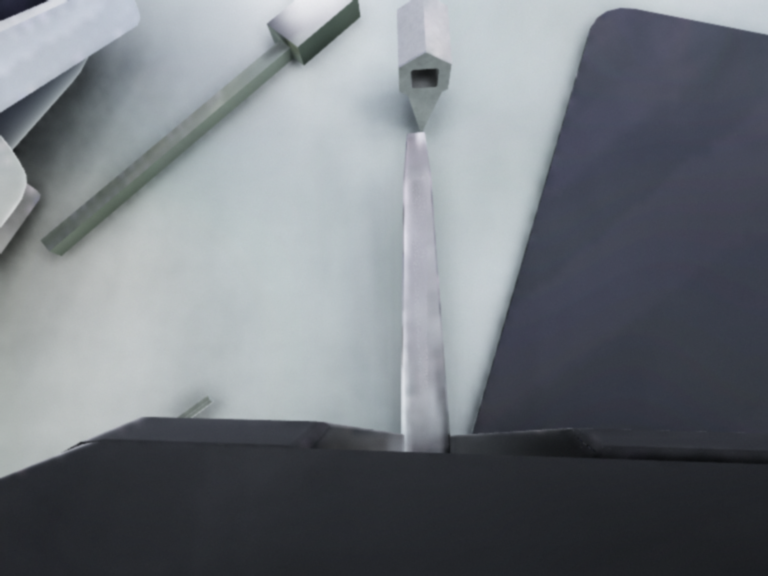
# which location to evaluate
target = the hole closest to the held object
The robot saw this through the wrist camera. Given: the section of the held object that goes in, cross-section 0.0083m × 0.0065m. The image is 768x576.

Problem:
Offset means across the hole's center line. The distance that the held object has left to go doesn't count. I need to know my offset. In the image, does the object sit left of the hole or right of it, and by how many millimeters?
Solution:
Left of it, 3.6 mm
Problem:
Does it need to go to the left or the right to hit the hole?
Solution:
right
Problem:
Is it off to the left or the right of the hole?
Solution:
left
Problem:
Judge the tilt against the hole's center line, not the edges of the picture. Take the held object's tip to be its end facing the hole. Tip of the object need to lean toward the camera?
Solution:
No
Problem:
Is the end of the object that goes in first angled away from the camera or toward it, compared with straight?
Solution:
toward
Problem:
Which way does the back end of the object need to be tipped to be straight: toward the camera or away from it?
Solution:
The back end needs to be tipped toward the camera.
